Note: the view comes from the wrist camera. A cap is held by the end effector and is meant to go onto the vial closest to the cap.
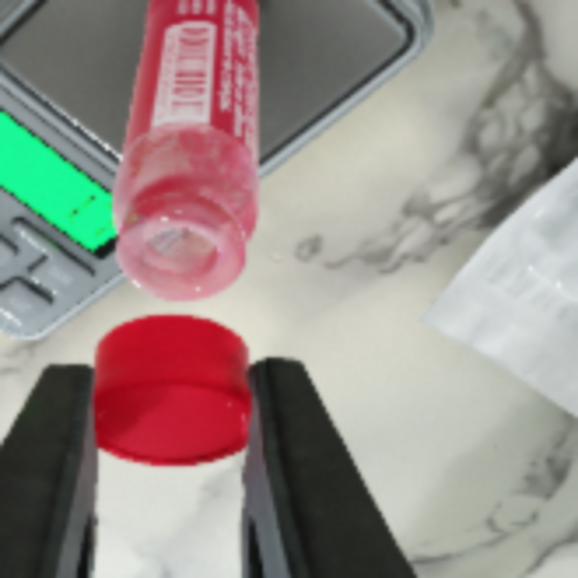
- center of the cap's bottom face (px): [172, 355]
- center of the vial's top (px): [180, 260]
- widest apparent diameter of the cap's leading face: 154 px
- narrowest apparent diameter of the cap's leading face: 81 px
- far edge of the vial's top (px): [176, 304]
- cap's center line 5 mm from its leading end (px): [171, 395]
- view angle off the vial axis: 44°

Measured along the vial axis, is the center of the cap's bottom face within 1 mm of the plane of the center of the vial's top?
no
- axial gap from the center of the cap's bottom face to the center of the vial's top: 18.1 mm
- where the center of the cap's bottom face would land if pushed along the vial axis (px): [183, 240]
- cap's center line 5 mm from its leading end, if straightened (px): [168, 391]

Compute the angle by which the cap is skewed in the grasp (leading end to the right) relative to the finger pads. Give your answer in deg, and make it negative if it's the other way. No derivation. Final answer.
0

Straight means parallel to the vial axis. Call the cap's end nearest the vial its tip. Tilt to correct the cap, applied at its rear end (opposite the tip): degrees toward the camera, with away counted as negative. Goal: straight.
8°

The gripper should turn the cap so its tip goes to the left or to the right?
So the tip goes to the right.

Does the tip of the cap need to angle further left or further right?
Further right

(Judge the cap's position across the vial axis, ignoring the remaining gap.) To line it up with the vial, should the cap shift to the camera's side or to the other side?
the other side

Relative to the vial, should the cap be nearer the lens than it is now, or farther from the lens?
Farther
